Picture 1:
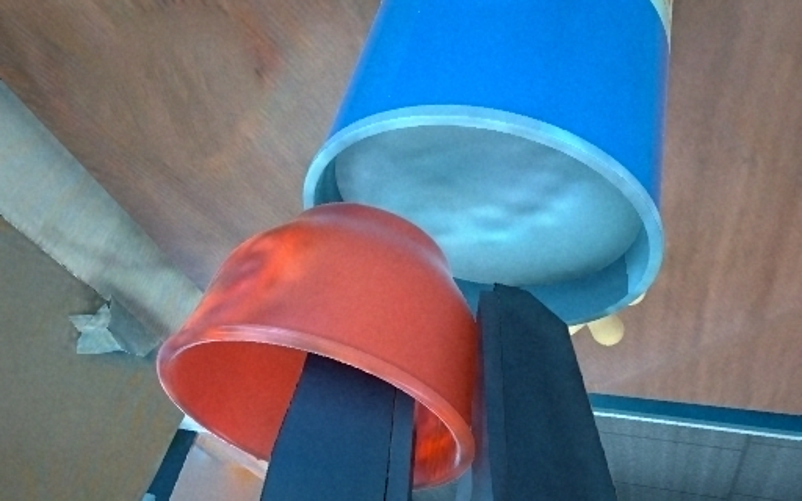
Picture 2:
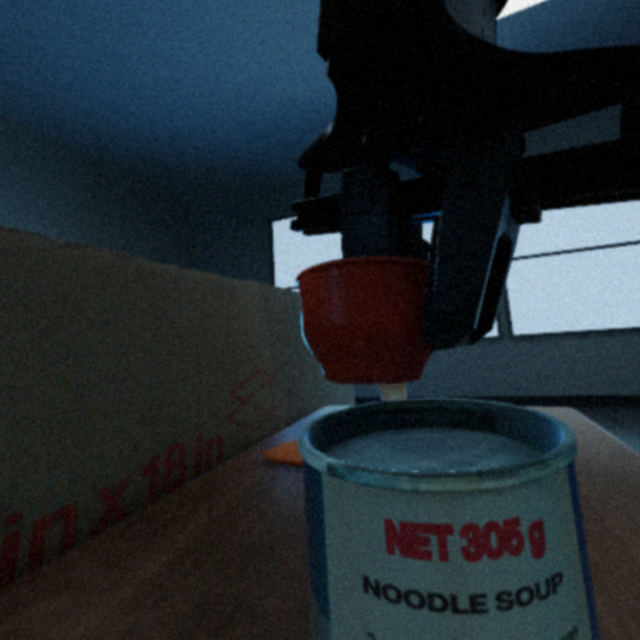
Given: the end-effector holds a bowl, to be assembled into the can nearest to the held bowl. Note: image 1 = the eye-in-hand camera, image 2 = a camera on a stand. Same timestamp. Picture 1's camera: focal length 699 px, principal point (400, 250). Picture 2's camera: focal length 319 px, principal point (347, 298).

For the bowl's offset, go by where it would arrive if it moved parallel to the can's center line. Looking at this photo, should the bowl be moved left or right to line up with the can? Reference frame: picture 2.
It should be moved right.
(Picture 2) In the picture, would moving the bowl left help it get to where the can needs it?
No
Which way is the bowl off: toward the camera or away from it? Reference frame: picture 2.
Away from the camera, 11.4 mm.
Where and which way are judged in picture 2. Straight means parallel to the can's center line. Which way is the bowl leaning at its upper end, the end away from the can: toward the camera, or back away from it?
Back away from it
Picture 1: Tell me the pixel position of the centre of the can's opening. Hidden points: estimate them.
(473, 244)
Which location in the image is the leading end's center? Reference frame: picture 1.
(369, 254)
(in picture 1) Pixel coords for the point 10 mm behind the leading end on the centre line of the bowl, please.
(353, 301)
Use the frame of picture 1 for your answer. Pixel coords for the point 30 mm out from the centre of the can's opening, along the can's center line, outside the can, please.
(437, 399)
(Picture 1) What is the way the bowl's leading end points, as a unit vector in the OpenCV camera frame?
[0.24, -0.76, 0.60]
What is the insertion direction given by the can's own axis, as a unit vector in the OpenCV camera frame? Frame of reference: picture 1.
[0.24, -0.82, 0.52]
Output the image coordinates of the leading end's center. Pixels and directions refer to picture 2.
(373, 382)
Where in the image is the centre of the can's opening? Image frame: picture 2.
(423, 422)
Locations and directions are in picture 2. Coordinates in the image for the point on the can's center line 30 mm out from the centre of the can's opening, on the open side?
(412, 306)
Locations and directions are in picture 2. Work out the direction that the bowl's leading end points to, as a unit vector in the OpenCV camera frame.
[0.01, 0.98, -0.20]
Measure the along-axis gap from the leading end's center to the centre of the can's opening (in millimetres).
9.1
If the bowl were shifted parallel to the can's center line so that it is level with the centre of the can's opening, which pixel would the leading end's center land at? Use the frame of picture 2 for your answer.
(375, 413)
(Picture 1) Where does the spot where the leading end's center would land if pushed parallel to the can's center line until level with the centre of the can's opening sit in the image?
(383, 212)
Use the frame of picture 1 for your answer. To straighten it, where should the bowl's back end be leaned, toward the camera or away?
It should be leaned away from the camera.
